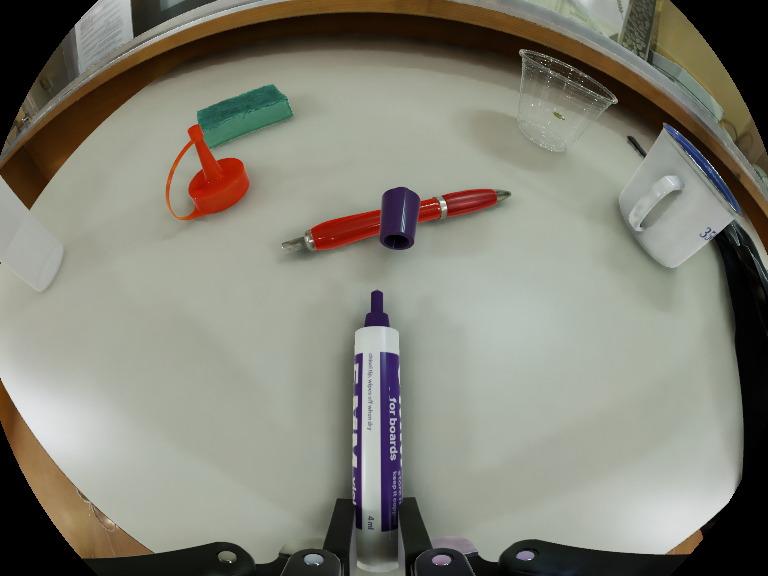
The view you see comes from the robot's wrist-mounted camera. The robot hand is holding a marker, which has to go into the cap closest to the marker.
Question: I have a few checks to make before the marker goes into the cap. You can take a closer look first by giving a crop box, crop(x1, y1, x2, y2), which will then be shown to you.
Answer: crop(280, 200, 470, 390)
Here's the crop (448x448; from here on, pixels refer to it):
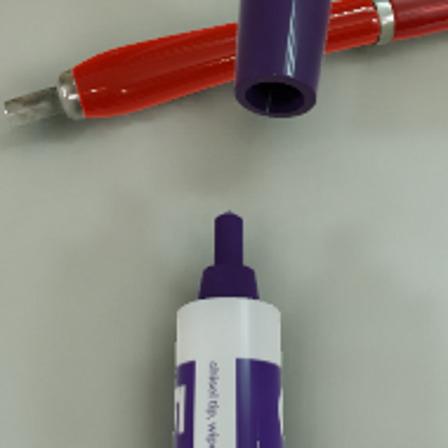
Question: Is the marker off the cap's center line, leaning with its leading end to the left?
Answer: yes
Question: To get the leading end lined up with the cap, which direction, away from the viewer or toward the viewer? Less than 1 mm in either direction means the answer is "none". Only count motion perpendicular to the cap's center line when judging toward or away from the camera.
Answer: toward
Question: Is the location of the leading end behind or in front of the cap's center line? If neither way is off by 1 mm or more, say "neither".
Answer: behind
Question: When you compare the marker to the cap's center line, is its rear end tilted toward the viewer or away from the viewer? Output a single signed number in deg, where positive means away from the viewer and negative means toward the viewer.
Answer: -6
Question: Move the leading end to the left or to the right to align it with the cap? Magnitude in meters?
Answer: right, 0.006 m
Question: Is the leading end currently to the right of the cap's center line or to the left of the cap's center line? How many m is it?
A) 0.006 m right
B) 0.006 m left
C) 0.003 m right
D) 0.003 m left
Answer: B
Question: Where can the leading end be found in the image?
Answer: [228, 210]
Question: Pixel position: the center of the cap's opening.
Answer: [275, 98]
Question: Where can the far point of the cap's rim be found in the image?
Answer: [272, 113]
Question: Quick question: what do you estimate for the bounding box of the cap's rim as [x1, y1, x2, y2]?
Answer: [245, 81, 305, 113]
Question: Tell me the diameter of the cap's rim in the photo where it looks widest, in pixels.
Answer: 60 px
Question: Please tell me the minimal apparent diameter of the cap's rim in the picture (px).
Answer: 31 px
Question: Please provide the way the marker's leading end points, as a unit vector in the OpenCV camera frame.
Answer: [-0.01, -0.89, 0.46]
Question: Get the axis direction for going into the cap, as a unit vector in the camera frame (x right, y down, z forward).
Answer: [0.11, -0.92, 0.37]
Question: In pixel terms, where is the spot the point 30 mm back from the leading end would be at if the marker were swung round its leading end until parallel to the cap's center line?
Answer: [206, 379]
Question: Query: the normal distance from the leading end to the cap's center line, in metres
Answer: 0.007 m
